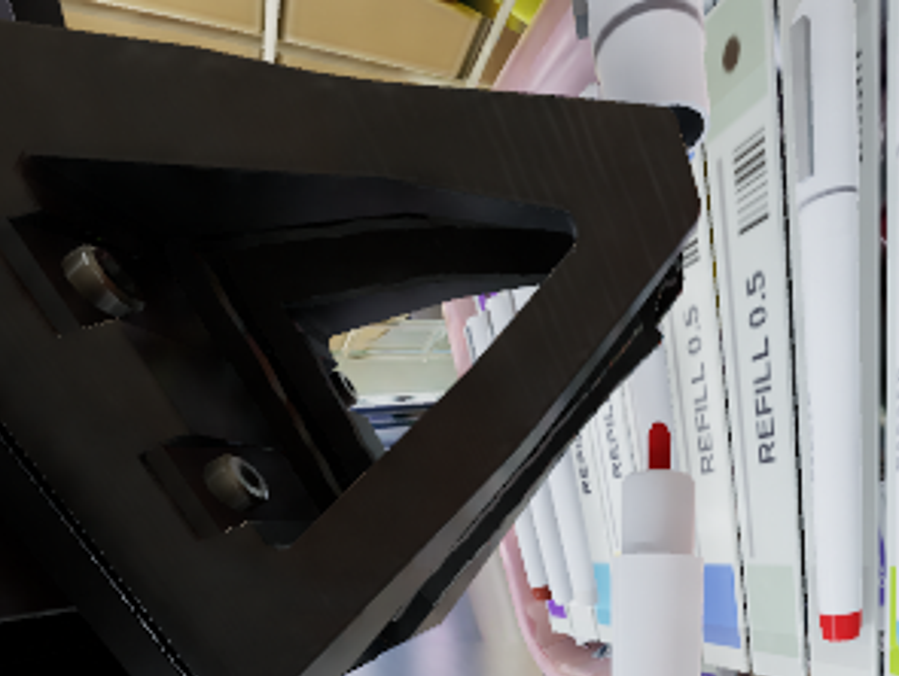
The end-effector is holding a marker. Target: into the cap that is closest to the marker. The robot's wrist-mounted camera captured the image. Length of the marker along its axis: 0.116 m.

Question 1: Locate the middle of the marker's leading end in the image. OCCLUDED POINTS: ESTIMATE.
[659, 421]
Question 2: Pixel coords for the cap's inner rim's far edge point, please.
[662, 162]
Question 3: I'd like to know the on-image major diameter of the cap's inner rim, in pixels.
92 px
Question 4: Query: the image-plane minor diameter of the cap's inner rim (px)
54 px
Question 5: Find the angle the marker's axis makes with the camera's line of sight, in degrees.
73°
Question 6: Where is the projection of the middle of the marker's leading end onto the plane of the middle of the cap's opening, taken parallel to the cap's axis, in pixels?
[610, 102]
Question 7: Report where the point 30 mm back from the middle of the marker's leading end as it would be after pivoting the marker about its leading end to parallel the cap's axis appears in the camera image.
[692, 637]
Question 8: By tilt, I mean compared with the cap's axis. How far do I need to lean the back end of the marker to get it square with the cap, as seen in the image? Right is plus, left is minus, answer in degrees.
10°
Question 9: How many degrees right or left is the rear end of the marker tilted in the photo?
10° left.
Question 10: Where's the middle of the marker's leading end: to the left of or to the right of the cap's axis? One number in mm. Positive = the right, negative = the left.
-5.4
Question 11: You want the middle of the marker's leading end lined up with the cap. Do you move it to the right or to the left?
right
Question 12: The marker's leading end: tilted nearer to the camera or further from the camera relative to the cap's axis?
further
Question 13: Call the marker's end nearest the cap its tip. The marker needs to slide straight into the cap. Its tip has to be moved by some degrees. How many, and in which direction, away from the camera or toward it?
9 degrees, toward the camera.
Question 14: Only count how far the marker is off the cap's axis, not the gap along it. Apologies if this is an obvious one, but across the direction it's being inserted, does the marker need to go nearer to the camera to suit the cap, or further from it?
further
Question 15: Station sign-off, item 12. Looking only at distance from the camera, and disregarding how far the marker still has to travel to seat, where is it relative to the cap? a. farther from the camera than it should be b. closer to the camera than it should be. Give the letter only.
b
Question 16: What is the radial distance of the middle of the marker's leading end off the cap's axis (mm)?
10.3 mm
